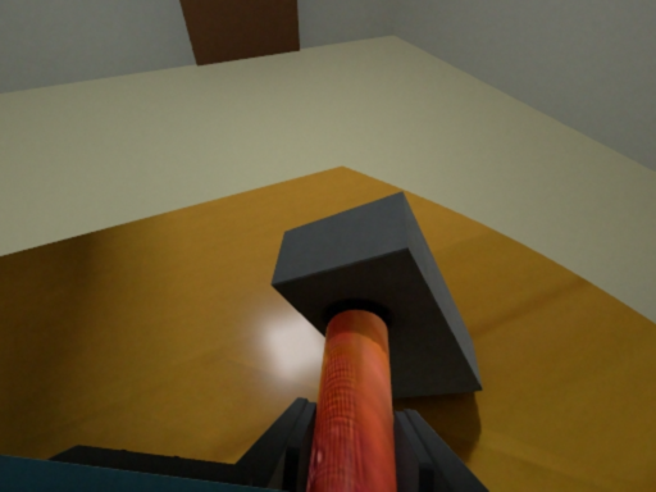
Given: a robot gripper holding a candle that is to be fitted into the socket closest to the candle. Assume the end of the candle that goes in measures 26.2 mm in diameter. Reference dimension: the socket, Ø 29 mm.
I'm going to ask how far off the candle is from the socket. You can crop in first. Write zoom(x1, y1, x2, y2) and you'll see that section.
zoom(190, 152, 530, 492)
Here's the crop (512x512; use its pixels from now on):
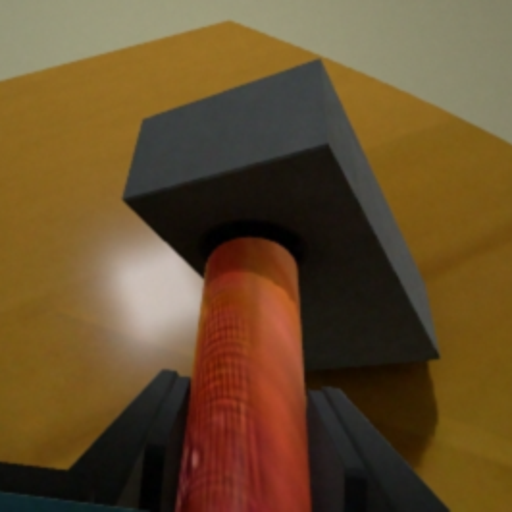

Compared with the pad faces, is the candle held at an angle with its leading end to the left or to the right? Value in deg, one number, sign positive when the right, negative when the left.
-1

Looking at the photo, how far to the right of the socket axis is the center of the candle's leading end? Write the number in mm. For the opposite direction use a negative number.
-0.1

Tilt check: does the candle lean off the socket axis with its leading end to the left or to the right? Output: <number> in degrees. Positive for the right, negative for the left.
-1

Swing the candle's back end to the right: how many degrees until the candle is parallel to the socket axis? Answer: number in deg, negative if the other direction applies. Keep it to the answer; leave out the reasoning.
-1

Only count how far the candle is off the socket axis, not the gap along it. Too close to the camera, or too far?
Too far.

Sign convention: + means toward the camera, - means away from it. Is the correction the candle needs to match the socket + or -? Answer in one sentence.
The correction is +.

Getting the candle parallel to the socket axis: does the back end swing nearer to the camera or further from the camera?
further

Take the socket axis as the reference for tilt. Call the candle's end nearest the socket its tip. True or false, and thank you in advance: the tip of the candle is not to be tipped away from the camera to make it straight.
True
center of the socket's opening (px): (252, 250)
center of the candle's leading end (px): (251, 269)
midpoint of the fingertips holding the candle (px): (245, 438)
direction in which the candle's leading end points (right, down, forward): [0.09, -0.56, 0.82]
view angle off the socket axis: 59°
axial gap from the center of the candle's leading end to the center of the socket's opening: 3.4 mm
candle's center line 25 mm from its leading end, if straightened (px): (247, 358)
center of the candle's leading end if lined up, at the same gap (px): (252, 261)
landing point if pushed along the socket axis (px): (251, 258)
